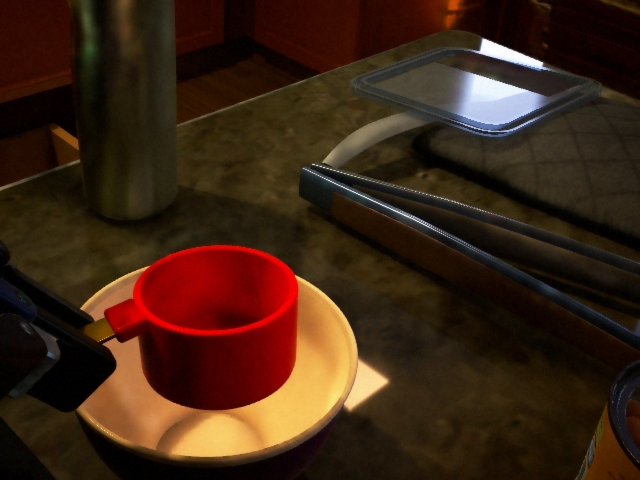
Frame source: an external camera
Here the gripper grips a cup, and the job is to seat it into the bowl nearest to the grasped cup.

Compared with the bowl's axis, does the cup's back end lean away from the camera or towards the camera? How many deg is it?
Away, 6 degrees

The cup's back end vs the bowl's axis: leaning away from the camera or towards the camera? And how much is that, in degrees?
Away, 6 degrees

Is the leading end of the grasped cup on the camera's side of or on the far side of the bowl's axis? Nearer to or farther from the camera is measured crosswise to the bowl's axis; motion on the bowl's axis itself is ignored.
Camera's side

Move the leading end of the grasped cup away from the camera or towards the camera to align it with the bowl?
Away

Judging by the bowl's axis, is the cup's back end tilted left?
Yes

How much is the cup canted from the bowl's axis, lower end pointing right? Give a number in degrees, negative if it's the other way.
3

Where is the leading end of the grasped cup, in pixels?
[219, 364]

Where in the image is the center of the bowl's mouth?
[212, 344]

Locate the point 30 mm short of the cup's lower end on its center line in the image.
[216, 290]

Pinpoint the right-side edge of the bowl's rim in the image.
[351, 344]

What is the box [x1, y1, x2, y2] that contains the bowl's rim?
[65, 259, 351, 455]

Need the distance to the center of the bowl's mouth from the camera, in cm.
33.1 cm

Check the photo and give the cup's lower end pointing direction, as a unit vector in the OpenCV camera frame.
[-0.02, 0.87, 0.50]

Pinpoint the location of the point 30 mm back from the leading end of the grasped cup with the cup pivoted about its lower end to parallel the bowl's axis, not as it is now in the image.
[221, 296]

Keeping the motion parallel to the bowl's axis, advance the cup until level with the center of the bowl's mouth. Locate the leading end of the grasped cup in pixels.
[219, 406]

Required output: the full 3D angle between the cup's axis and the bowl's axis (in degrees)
7 degrees
